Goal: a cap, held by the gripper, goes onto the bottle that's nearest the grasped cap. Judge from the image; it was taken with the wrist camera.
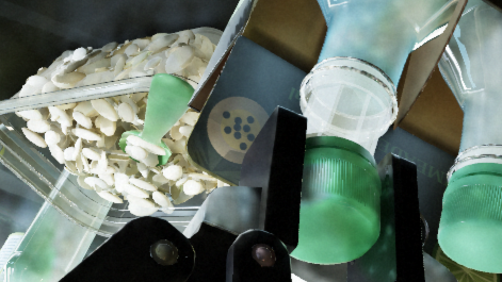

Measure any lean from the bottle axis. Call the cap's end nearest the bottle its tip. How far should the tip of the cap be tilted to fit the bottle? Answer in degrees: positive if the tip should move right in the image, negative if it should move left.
+12°

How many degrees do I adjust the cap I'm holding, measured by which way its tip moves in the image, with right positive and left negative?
12°

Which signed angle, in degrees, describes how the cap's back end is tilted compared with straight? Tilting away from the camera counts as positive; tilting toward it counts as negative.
-10°

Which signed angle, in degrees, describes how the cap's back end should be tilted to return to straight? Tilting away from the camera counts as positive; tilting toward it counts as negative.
+10°

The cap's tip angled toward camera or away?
away
